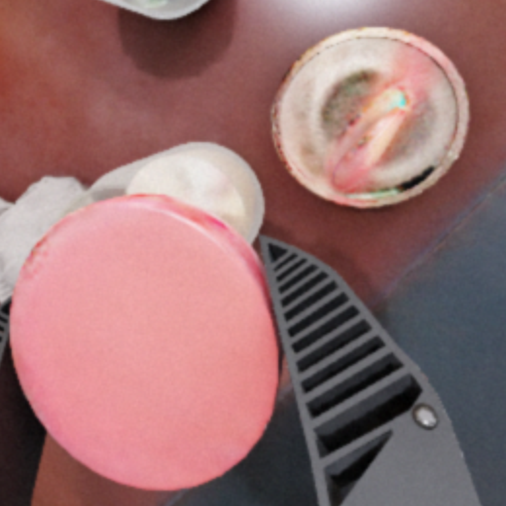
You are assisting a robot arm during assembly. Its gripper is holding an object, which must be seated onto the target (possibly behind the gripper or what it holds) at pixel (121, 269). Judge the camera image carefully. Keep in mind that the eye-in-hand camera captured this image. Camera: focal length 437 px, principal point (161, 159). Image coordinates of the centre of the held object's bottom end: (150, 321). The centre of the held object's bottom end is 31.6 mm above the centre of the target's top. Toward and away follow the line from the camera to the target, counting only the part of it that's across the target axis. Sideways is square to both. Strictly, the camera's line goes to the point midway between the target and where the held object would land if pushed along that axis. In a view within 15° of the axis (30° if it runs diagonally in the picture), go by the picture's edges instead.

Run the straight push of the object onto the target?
Not yet. Tilt the object's back end 2.5° down in the image and 8.4° farther from the camera, pivoting on its leading end. Move the object 18.1 mm up in the image and 18.4 mm farther from the camera. Then slide it straight on.

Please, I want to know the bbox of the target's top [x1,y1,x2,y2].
[49, 185, 204, 351]

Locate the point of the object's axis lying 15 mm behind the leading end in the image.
(130, 344)

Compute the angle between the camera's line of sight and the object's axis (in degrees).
29.1°

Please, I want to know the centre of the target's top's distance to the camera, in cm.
16.7 cm

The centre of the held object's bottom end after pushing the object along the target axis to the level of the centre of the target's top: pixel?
(187, 276)

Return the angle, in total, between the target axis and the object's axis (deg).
8.7°
